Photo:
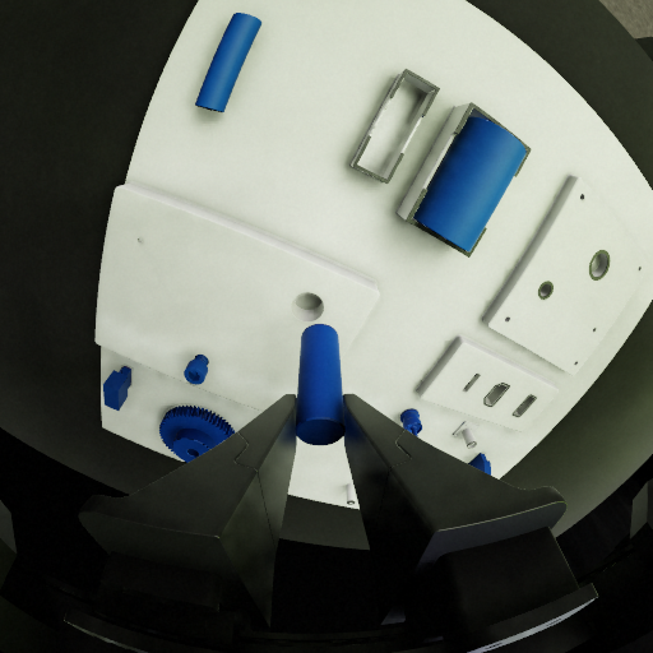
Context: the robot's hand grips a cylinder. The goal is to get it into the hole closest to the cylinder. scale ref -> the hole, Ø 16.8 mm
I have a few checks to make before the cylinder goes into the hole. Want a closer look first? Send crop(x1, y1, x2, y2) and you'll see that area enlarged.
crop(250, 260, 450, 460)
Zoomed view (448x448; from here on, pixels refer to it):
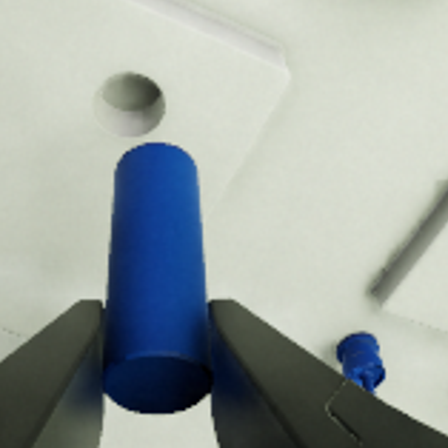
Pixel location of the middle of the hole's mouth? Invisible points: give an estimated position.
(128, 106)
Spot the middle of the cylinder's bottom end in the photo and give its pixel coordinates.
(156, 174)
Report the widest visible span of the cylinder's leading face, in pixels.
84 px
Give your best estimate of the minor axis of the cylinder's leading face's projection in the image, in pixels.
66 px
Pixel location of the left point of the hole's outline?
(92, 104)
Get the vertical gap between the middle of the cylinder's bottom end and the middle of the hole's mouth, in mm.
32 mm
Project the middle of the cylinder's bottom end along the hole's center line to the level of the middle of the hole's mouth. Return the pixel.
(156, 100)
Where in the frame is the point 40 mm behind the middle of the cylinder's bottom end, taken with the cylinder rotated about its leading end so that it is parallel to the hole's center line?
(157, 317)
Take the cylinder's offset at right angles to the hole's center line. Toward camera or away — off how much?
2 mm toward the camera.
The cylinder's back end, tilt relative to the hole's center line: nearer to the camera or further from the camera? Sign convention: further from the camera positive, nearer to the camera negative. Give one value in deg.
6.4
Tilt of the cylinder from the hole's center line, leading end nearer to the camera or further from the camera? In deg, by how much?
Nearer, 6.4 degrees
